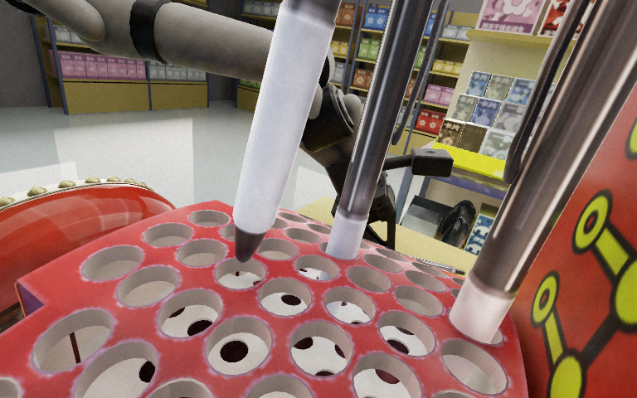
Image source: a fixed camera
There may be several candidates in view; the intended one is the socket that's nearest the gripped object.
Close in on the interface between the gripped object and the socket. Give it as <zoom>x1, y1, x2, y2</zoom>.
<zoom>160, 150, 350, 340</zoom>
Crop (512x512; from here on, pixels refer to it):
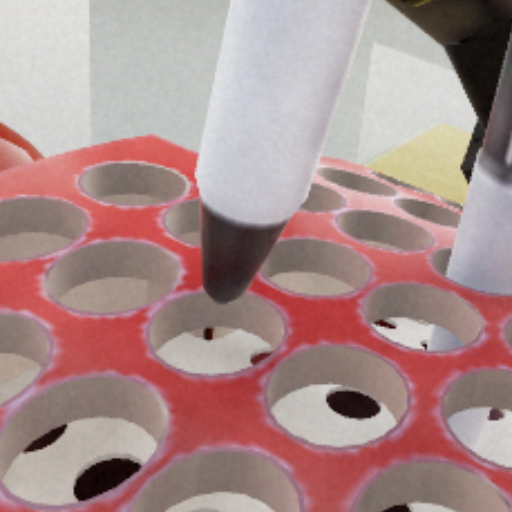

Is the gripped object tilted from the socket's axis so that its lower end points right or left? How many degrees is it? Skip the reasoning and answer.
Left, 9°

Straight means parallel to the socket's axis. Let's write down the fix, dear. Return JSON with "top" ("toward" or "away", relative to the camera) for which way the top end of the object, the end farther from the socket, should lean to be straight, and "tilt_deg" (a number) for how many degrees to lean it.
{"top": "away", "tilt_deg": 3}

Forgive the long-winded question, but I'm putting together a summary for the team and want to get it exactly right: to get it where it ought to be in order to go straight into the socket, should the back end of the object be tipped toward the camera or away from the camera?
Away
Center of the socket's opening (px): (219, 331)
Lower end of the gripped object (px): (221, 296)
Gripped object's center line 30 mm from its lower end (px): (297, 14)
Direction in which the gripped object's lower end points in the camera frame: [-0.31, 0.85, 0.42]
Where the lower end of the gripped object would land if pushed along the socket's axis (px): (219, 332)
